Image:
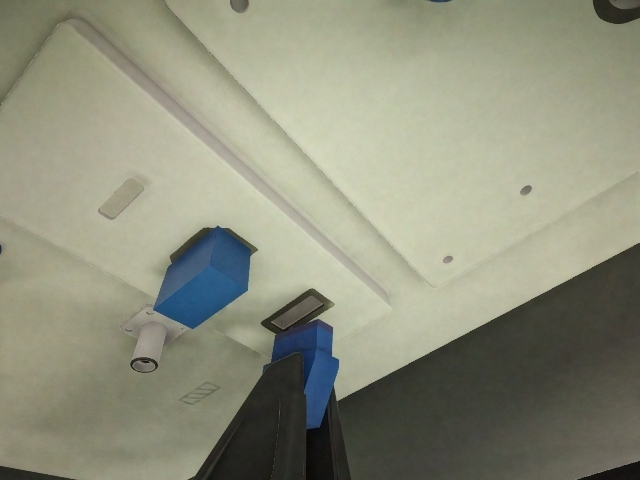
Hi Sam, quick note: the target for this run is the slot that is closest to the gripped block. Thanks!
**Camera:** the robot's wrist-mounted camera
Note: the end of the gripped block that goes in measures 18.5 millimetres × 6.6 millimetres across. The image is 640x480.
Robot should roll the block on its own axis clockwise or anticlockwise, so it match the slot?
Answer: clockwise

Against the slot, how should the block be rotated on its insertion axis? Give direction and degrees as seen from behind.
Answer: Clockwise 3.8°

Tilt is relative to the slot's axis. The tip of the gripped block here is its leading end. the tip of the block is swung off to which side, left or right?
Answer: right

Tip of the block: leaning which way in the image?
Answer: Right

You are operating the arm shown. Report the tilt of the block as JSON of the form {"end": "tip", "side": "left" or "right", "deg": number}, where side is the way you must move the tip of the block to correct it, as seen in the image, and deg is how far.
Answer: {"end": "tip", "side": "left", "deg": 10.9}

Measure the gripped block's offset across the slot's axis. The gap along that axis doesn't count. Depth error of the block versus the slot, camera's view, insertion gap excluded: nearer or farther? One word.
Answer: nearer

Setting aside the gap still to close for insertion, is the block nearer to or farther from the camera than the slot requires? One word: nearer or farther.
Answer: nearer

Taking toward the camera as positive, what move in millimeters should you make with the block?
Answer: -7.8 mm

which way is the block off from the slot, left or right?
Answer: right

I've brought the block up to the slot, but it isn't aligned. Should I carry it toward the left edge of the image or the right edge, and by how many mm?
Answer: The left edge, 1.5 mm

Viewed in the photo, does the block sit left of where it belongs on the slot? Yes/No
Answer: No

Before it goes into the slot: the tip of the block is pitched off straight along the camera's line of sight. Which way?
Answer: Toward the lens

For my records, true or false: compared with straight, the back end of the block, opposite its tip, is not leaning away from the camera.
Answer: False
